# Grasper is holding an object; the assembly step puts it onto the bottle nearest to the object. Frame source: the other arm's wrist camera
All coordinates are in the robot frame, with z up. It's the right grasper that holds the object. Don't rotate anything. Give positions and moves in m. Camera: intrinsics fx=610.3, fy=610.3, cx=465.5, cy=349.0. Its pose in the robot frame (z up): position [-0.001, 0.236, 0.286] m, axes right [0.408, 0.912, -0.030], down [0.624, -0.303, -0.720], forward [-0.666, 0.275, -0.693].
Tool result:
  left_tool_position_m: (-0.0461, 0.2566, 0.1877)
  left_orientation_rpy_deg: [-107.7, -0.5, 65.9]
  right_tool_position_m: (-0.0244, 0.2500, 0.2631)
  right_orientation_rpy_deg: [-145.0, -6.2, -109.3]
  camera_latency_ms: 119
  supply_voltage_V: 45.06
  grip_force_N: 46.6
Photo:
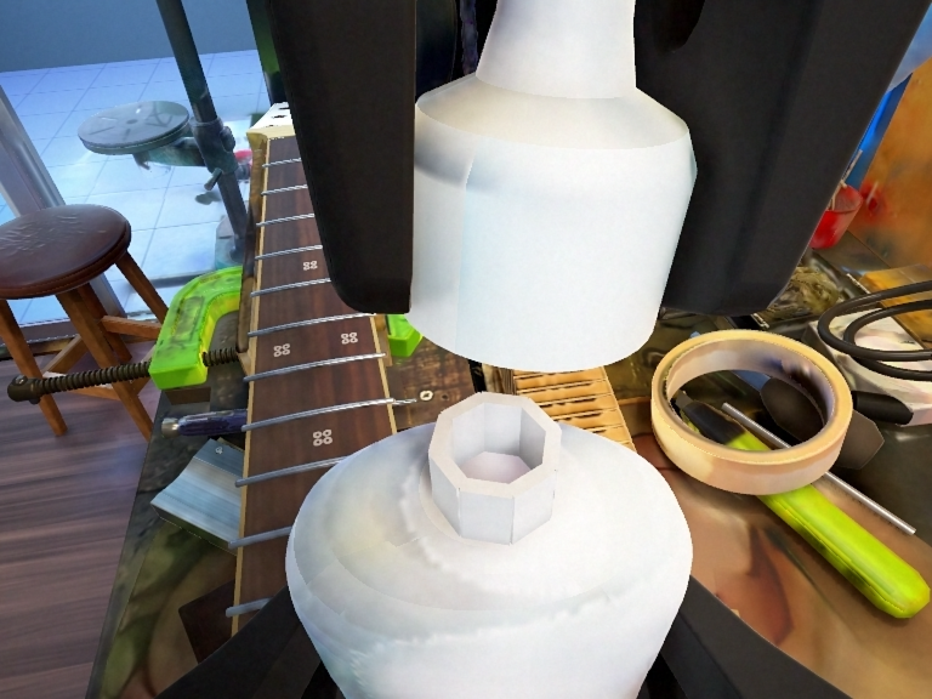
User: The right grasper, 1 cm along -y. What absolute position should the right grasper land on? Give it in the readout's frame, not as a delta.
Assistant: (-0.0244, 0.2400, 0.2631)
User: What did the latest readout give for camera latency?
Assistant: 119 ms
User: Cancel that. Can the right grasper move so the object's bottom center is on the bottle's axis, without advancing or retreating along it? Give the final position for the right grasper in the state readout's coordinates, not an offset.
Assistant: (-0.0284, 0.2499, 0.2631)
